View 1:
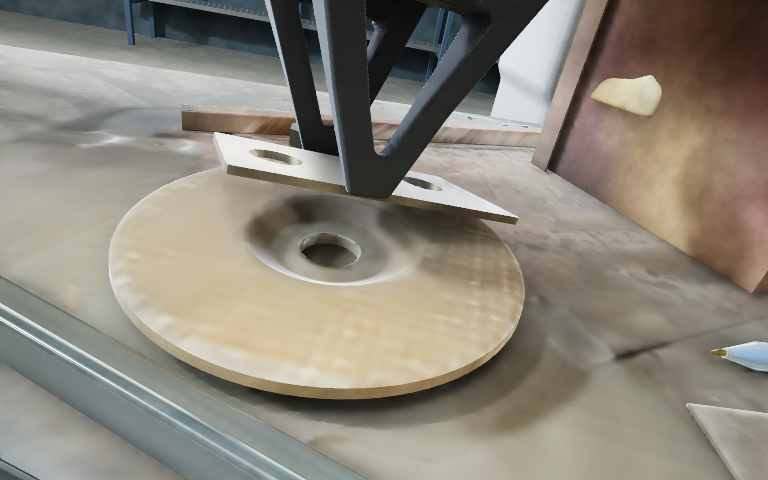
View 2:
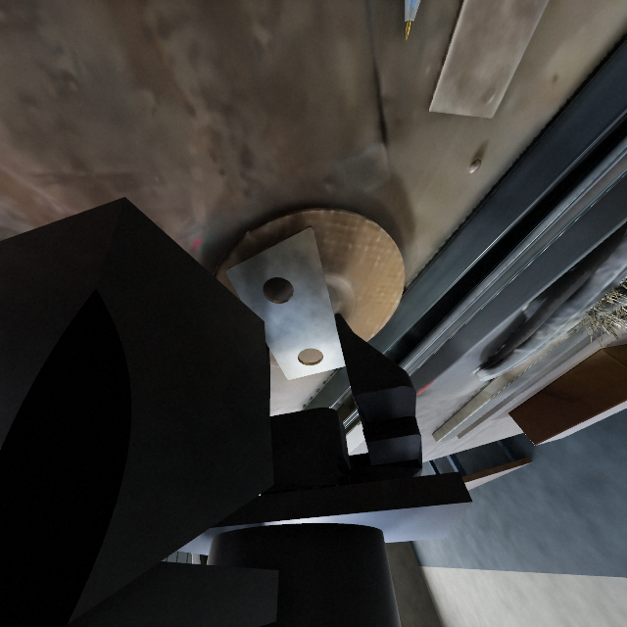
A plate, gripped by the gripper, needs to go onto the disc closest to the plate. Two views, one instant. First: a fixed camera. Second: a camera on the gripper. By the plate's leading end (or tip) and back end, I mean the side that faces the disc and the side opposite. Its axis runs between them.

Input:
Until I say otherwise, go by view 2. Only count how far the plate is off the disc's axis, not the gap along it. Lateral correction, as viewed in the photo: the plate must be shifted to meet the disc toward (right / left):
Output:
Right

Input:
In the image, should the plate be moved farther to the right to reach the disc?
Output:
Yes

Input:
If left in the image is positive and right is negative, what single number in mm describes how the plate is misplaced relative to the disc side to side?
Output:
+12.6 mm

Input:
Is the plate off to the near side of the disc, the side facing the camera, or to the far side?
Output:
near

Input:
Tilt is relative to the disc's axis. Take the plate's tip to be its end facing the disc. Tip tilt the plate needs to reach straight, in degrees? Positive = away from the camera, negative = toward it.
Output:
-8°

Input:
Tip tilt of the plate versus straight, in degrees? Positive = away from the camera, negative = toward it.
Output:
+8°

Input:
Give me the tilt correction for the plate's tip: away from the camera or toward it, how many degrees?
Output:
Toward the camera, 8°

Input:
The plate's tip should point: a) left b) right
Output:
a
